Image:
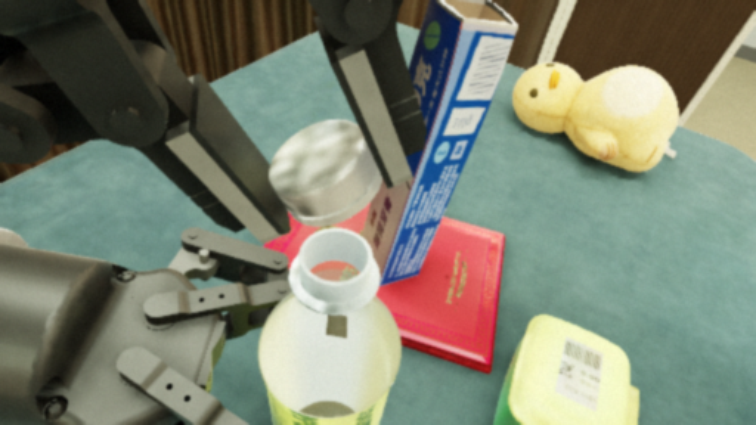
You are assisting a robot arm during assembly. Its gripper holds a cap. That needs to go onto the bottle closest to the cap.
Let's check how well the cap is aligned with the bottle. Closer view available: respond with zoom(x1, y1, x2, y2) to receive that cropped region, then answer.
zoom(230, 80, 490, 340)
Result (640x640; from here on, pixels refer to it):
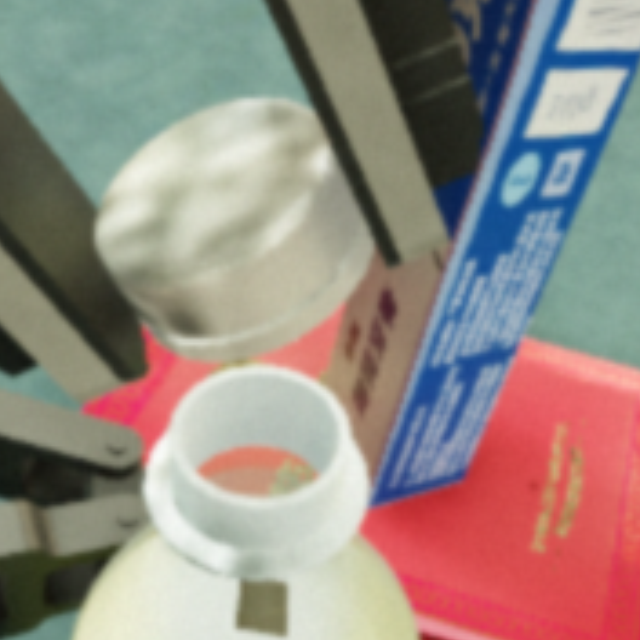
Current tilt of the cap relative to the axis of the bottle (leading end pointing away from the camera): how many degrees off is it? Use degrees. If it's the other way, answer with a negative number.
+4
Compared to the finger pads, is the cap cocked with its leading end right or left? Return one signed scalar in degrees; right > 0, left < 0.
0
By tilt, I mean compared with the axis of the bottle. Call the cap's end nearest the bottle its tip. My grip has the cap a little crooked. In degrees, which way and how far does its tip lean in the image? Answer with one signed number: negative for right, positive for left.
-26°
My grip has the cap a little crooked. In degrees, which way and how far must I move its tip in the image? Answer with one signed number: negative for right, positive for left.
26°
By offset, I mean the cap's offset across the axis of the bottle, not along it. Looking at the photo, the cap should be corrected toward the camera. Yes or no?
No
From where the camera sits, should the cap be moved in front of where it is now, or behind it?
behind
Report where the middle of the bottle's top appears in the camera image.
x=260, y=430
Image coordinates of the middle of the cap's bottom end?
x=257, y=261
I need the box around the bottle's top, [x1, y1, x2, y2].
[169, 363, 350, 505]
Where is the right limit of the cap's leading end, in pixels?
x=377, y=229
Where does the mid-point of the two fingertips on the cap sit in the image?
x=226, y=225
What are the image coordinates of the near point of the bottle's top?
x=256, y=506
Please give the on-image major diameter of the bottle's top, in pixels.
182
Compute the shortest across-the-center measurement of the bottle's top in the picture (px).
142
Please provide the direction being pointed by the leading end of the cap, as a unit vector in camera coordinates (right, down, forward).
[0.34, 0.61, 0.71]
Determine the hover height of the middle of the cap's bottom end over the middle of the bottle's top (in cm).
3.51
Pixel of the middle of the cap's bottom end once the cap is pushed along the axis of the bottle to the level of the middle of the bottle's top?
x=245, y=457
